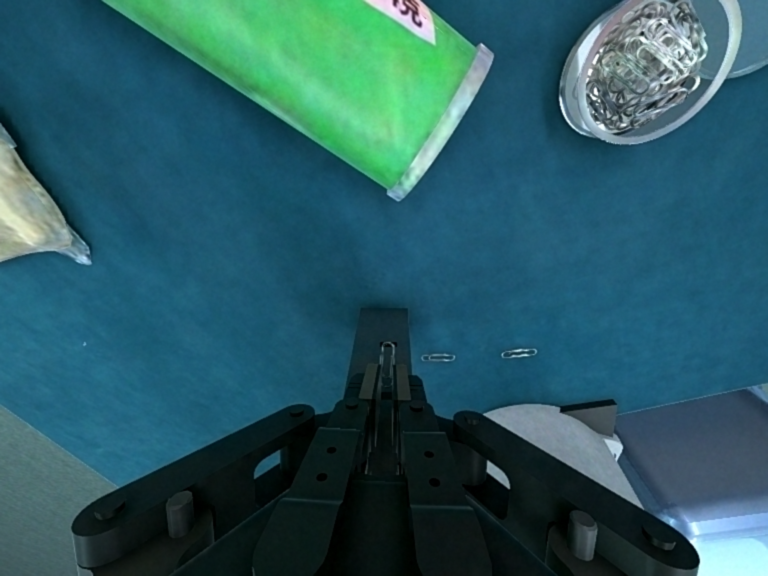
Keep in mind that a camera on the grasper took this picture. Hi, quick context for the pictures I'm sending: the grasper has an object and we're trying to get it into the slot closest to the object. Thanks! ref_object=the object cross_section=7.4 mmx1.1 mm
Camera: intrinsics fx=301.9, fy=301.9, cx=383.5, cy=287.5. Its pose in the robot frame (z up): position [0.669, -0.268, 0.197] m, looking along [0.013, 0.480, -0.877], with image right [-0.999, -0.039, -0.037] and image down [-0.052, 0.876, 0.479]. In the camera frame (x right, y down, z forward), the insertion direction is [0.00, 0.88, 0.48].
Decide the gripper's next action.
Swing the object's back end 6° toward the viewer, pivoting on its leading end. Roll it 7° anticlockwise, as seen from its back end. Move the object 1.6 mm toward the viewer. Then guide it straight in.
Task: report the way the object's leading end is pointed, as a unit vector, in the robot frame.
[-0.03, 0.99, 0.10]
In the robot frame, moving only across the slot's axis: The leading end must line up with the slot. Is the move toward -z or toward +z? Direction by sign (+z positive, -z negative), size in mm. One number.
1.6
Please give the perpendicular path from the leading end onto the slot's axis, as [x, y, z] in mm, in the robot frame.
[0.1, 0.0, 1.6]
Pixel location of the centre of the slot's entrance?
(386, 395)
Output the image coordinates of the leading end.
(386, 387)
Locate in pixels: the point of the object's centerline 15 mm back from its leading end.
(387, 364)
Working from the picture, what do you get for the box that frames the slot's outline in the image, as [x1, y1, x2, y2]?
[375, 391, 397, 400]
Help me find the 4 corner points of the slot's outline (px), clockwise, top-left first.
(375, 391), (397, 392), (397, 400), (375, 399)
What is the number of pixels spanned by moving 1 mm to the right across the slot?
1.9
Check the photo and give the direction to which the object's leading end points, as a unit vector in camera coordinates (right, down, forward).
[-0.01, 0.92, 0.39]
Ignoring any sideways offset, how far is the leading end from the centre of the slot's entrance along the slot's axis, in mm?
4.1 mm
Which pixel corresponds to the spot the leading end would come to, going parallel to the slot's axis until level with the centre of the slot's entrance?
(386, 393)
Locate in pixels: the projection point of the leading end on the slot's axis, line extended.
(386, 390)
